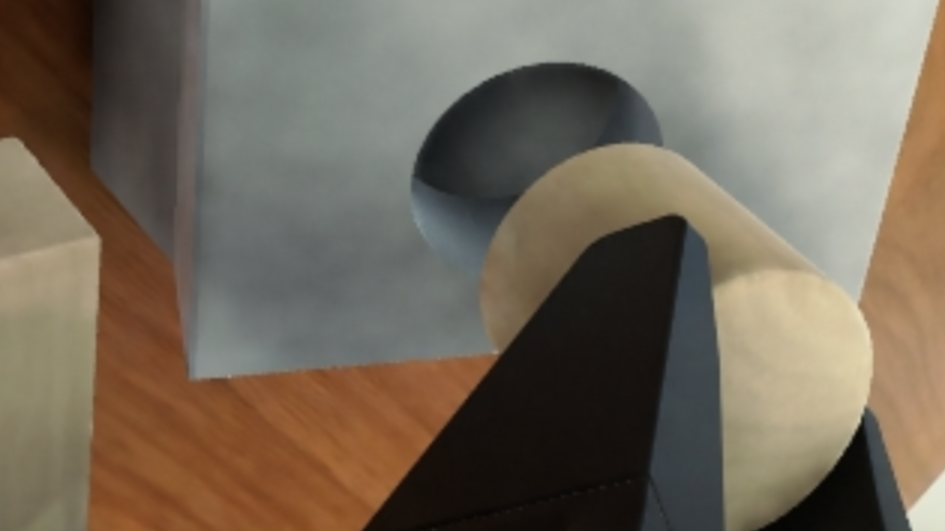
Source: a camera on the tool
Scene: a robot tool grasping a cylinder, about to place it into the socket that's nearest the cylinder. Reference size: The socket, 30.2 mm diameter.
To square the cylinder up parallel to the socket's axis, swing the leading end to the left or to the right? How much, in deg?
Right, 11.1°
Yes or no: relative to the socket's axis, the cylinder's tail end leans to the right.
Yes
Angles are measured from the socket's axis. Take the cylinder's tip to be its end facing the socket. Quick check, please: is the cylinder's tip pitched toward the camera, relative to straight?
No
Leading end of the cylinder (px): (603, 265)
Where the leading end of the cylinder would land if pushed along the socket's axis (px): (559, 177)
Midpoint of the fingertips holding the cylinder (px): (724, 321)
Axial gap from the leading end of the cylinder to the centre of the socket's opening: 17.6 mm
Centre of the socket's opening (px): (540, 175)
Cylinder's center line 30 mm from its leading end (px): (746, 410)
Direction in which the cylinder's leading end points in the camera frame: [-0.48, -0.34, 0.81]
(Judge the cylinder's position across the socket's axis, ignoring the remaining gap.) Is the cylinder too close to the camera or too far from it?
Too far
